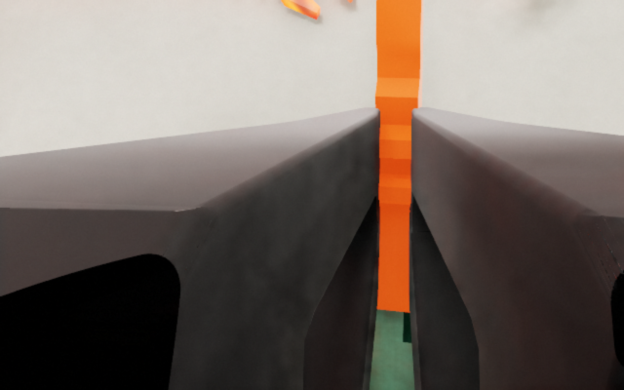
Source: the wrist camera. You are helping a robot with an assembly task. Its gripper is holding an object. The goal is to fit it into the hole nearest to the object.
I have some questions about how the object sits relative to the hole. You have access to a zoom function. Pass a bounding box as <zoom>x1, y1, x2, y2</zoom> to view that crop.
<zoom>230, 110, 510, 390</zoom>
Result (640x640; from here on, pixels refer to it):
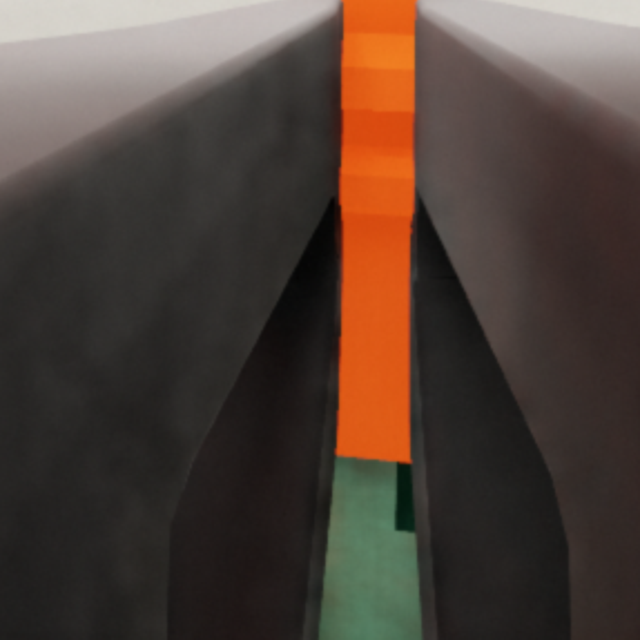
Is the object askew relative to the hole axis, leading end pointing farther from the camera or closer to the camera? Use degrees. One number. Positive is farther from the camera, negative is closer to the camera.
+1
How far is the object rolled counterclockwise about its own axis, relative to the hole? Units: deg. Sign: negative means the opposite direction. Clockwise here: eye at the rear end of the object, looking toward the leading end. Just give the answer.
-6
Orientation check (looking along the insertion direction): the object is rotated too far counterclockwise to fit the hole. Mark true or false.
False
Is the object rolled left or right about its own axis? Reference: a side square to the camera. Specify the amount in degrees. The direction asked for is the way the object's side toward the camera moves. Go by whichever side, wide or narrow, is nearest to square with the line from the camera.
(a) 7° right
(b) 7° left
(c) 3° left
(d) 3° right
b
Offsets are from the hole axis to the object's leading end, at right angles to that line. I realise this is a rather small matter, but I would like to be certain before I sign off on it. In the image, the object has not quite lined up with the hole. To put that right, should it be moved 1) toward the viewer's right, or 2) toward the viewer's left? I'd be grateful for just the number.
1
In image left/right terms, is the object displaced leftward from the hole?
Yes
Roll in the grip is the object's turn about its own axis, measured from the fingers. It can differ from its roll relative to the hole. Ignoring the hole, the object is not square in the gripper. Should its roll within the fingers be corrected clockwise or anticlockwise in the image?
Anticlockwise
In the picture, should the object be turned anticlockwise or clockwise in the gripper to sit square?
anticlockwise
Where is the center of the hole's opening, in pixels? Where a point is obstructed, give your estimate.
x=460, y=483
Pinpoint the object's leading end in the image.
x=377, y=451
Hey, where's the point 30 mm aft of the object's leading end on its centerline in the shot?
x=383, y=13
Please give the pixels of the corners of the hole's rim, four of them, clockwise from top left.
x=398, y=426, x=520, y=439, x=530, y=545, x=394, y=530
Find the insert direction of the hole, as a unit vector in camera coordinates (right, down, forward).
[-0.03, 0.90, 0.43]
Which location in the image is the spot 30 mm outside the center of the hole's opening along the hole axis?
x=518, y=50
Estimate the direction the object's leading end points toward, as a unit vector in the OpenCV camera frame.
[0.04, 0.90, 0.43]
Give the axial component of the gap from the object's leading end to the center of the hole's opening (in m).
0.0019 m
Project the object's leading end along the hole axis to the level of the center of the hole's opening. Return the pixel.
x=375, y=475
